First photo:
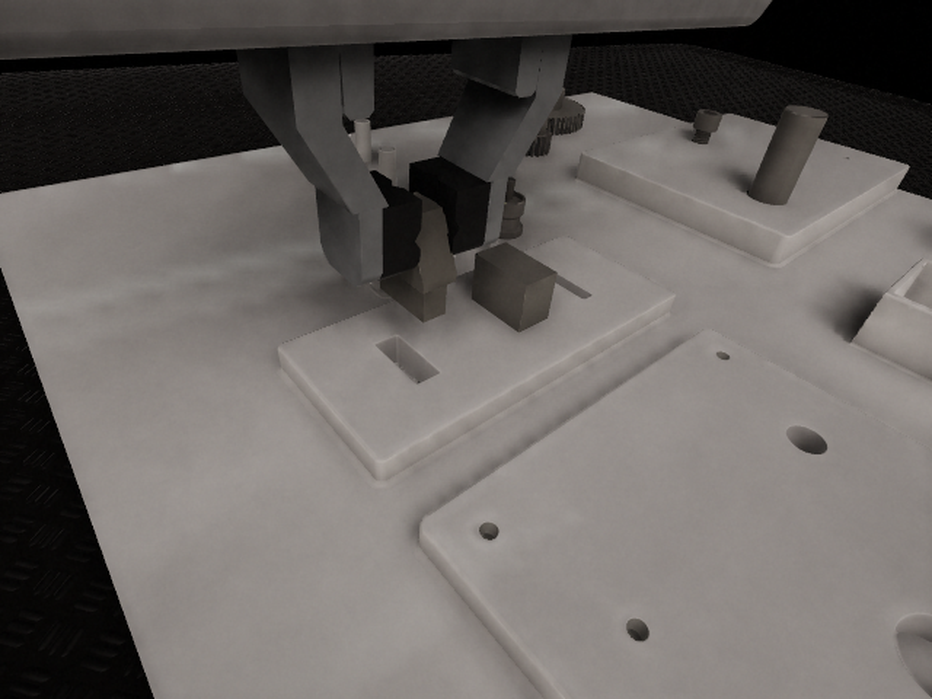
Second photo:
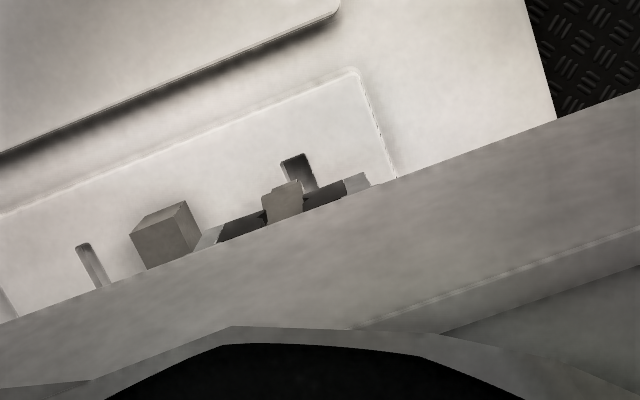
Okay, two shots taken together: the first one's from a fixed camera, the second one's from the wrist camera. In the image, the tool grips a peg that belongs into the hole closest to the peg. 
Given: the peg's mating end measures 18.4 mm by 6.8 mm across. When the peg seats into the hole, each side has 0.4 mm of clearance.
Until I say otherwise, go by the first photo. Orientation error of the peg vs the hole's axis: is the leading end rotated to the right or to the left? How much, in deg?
0 degrees

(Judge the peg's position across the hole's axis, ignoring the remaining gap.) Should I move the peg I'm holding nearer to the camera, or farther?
I should move it nearer.

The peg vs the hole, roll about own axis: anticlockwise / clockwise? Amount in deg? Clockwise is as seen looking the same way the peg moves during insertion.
0 degrees

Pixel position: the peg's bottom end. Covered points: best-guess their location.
(411, 300)

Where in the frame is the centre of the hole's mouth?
(406, 357)

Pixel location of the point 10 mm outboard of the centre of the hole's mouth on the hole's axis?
(406, 327)

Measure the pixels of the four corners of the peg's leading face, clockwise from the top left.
(379, 288), (401, 280), (445, 313), (423, 322)

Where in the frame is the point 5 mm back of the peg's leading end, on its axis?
(412, 283)

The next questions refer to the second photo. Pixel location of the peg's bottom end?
(298, 216)

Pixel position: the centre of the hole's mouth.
(305, 189)

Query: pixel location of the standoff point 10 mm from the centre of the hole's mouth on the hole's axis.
(305, 198)

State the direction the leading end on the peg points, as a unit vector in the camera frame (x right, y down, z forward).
[-0.04, -0.26, 0.96]

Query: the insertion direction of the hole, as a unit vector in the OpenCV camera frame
[-0.05, -0.26, 0.96]

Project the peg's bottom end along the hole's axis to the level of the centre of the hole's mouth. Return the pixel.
(297, 200)

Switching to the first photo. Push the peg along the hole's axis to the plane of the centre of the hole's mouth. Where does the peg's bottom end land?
(411, 349)

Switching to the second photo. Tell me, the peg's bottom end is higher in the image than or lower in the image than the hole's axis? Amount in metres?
0.0030 m lower
